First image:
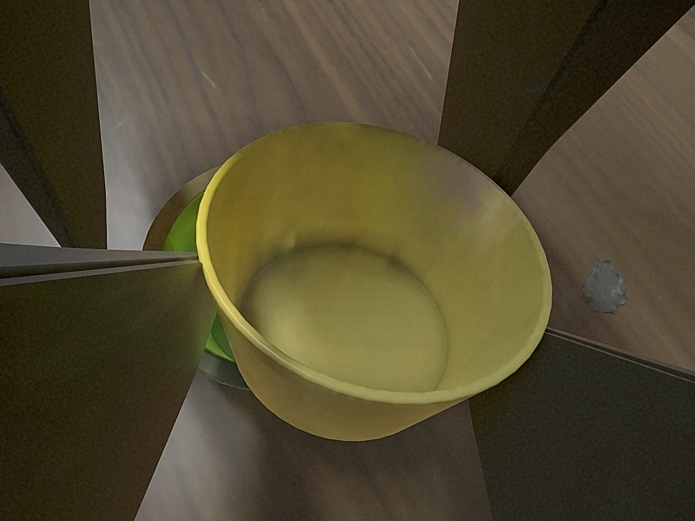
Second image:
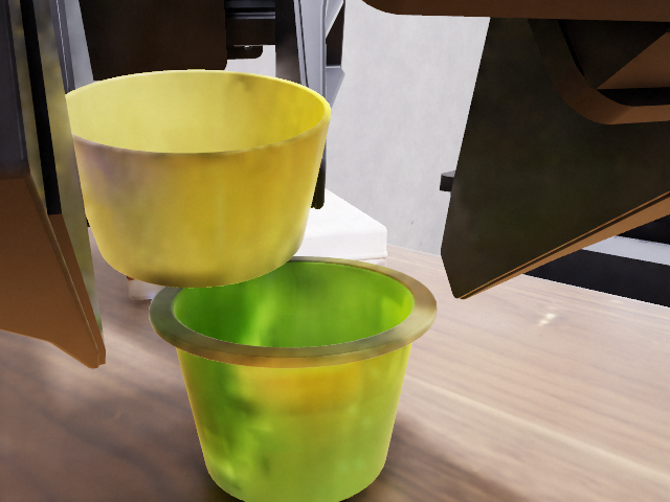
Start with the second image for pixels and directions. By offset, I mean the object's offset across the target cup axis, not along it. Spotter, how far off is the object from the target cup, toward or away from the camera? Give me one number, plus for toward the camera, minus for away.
-14.0 mm
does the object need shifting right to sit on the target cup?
yes
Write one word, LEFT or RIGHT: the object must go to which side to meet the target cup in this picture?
RIGHT
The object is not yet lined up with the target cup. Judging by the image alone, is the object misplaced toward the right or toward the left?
Toward the left
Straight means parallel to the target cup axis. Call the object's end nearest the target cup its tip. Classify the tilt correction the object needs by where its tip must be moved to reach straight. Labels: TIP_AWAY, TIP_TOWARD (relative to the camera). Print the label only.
TIP_TOWARD
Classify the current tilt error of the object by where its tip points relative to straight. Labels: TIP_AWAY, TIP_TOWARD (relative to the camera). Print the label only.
TIP_AWAY
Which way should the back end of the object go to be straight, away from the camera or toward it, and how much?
Away from the camera, 14 degrees.
